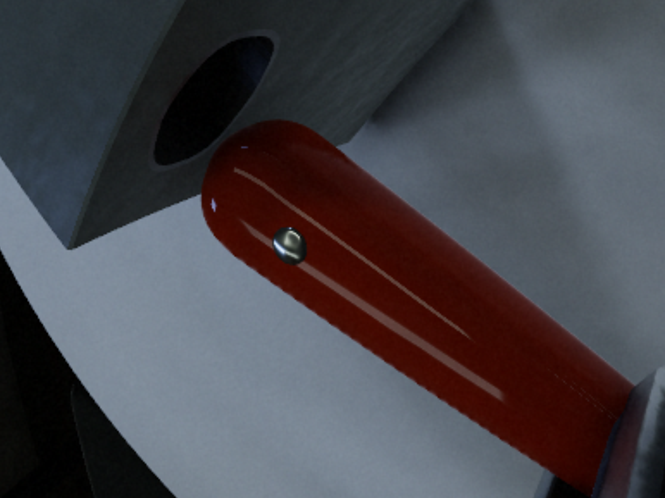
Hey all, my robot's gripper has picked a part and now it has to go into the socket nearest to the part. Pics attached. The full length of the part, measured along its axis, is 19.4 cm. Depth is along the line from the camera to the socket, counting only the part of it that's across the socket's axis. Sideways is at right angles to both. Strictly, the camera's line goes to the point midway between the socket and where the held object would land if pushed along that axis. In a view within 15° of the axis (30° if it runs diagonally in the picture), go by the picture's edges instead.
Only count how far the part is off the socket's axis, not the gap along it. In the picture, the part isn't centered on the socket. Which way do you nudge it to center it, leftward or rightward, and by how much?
Rightward, 3.5 mm
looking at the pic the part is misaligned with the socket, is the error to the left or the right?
to the left
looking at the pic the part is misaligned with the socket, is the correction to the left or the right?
to the right
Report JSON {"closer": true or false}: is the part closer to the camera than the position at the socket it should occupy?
{"closer": false}
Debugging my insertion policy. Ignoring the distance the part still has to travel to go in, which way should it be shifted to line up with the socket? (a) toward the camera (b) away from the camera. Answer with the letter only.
a
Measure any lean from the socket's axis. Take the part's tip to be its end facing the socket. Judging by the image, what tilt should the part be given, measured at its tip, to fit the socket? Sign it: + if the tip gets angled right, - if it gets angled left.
10.7°
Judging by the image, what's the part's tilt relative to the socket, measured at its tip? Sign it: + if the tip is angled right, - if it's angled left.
-10.7°
